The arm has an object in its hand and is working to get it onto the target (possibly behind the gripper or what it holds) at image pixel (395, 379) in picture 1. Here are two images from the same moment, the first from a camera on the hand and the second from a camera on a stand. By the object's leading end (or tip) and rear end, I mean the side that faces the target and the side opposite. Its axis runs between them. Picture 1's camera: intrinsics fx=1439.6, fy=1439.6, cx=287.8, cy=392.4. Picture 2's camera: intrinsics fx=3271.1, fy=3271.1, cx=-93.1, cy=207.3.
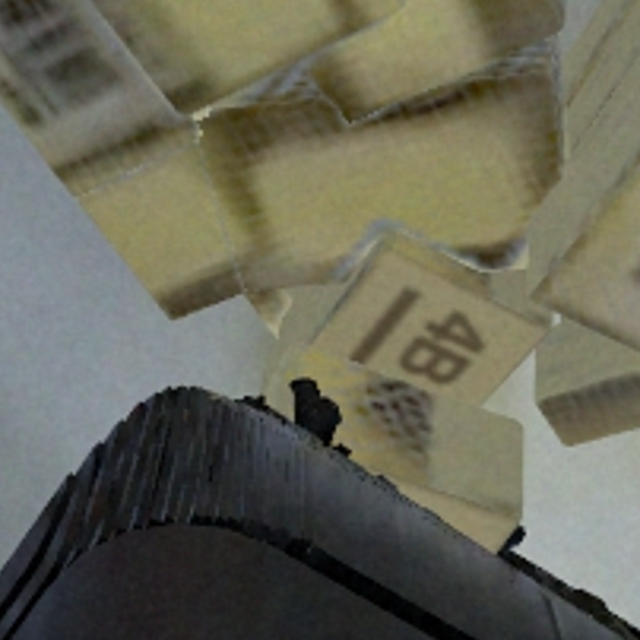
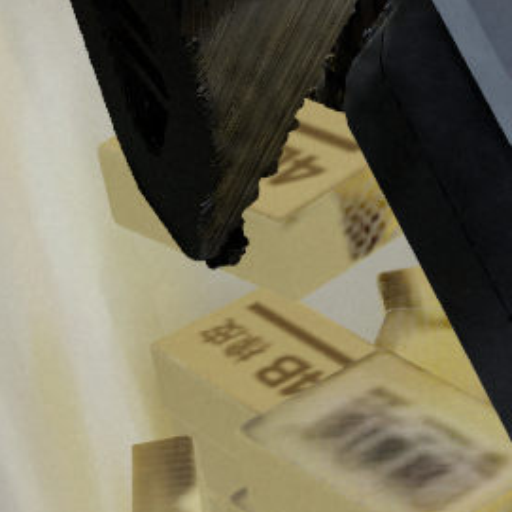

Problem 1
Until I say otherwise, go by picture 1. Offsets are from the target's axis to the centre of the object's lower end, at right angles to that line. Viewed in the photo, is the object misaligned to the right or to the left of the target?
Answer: Left
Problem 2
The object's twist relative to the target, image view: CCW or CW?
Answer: CCW
